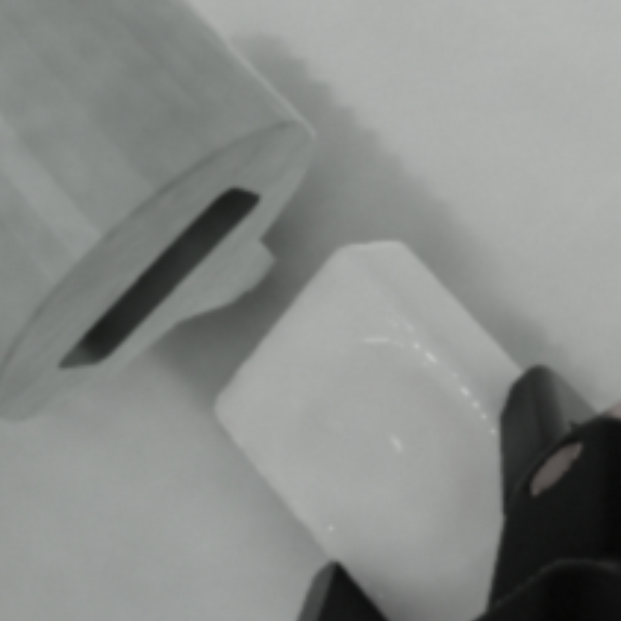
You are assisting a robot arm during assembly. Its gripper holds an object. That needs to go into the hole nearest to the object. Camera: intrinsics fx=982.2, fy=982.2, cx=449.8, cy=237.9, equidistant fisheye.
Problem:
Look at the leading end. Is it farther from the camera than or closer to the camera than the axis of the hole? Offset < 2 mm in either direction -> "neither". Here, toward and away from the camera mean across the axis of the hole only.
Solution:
Farther
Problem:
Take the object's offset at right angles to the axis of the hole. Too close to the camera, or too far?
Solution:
Too far.
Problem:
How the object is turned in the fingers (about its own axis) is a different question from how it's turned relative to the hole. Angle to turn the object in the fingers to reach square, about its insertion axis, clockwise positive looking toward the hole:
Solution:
+12°
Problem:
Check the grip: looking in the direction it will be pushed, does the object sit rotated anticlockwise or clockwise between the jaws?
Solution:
It sits rotated anticlockwise between the jaws.
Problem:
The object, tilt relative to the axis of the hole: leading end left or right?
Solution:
Right
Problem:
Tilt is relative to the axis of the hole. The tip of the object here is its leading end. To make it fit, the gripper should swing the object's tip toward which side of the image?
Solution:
Left
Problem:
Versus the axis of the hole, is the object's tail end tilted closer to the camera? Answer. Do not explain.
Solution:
Yes
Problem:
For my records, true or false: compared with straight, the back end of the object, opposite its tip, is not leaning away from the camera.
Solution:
True
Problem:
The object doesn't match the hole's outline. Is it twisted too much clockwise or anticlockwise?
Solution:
anticlockwise
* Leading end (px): [298, 319]
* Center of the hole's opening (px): [160, 281]
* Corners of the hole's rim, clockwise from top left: [230, 183], [265, 197], [103, 362], [49, 372]
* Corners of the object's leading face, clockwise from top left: [336, 235], [397, 233], [268, 387], [201, 404]
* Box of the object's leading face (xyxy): [201, 233, 397, 404]
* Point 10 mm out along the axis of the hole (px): [214, 341]
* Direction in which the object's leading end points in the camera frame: [-0.66, -0.70, 0.29]
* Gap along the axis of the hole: 14.4 mm
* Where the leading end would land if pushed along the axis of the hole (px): [221, 236]
